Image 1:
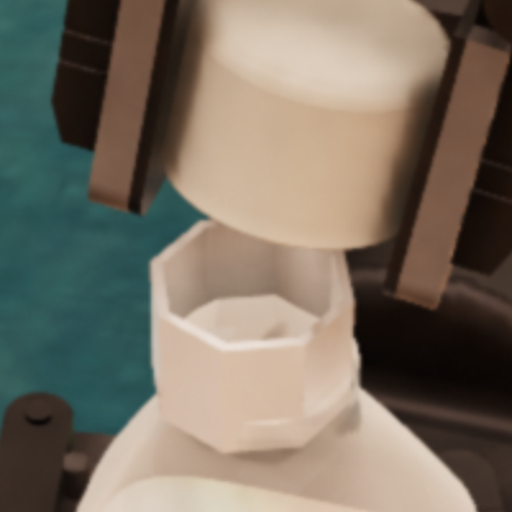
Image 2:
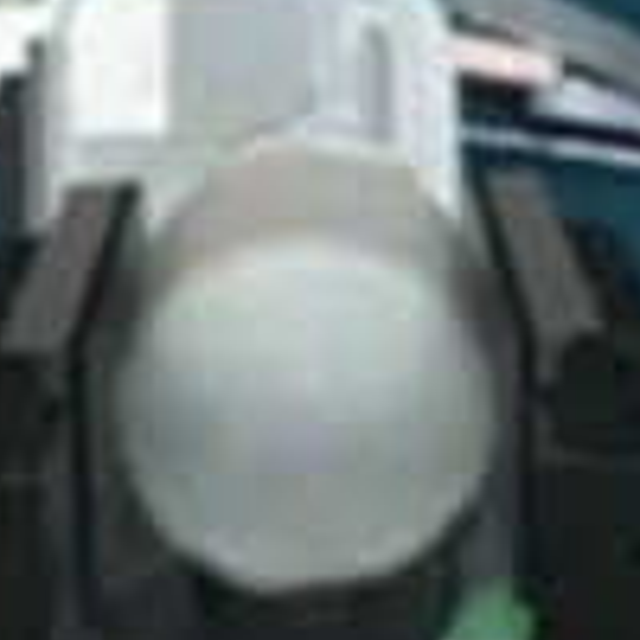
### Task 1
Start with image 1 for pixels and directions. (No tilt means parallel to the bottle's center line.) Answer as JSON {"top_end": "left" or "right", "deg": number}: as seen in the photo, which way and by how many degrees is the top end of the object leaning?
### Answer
{"top_end": "right", "deg": 10.3}
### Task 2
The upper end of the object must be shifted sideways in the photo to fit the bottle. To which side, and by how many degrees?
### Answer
Left, 10.3°
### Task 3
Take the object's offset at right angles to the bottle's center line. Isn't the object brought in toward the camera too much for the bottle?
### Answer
Yes
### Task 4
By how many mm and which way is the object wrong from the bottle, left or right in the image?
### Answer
4.5 mm right
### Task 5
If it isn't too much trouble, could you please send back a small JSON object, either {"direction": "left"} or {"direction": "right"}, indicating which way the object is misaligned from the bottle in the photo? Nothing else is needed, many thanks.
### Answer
{"direction": "right"}
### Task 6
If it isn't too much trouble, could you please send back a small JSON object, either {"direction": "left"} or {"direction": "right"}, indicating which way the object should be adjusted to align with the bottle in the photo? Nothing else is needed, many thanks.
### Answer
{"direction": "left"}
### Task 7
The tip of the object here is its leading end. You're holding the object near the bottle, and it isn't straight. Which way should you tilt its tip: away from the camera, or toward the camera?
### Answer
away
